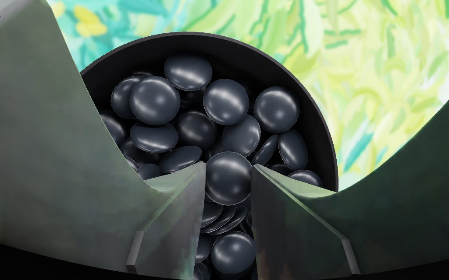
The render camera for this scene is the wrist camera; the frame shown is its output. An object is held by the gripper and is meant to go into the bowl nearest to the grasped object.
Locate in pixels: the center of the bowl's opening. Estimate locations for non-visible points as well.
[197, 187]
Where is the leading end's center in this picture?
[228, 178]
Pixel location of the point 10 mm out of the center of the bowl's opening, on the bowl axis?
[201, 190]
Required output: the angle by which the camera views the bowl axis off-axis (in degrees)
11
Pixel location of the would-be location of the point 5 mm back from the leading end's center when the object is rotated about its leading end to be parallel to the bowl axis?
[230, 179]
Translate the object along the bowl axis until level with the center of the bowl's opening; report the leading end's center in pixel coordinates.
[226, 177]
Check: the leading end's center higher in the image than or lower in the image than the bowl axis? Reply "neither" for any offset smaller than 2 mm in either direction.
Higher
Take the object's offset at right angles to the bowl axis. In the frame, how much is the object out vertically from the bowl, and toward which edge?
4 mm, toward the top edge
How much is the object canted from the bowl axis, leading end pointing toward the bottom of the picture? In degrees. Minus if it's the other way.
6
